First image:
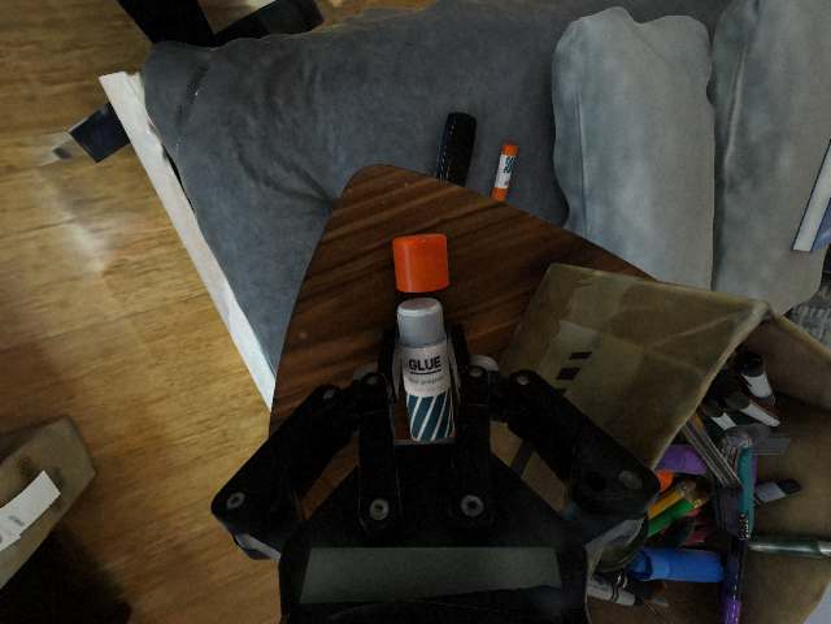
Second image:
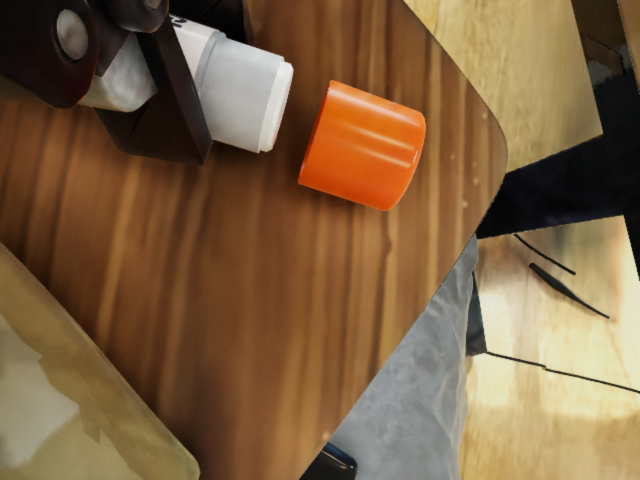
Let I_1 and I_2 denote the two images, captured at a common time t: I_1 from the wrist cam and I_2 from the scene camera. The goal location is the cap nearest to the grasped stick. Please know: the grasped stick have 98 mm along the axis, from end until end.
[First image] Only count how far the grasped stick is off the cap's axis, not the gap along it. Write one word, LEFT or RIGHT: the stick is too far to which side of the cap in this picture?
LEFT
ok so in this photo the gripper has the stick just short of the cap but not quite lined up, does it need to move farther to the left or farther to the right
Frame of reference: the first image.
farther to the right
